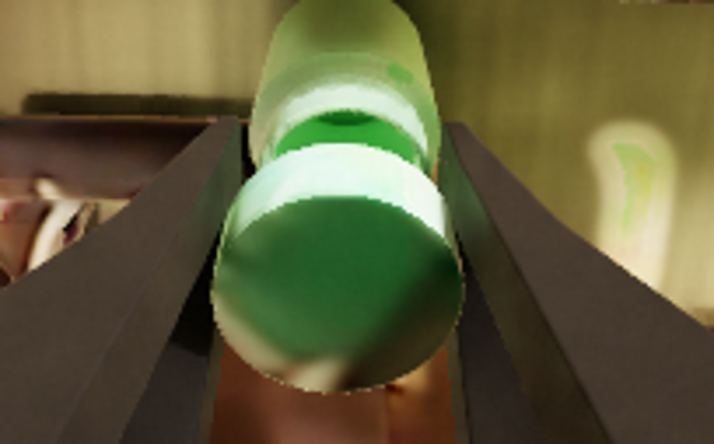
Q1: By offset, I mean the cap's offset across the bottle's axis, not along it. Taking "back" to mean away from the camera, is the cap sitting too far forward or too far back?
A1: too far back

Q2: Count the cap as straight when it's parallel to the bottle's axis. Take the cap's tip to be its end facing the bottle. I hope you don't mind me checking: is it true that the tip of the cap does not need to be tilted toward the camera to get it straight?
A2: Yes
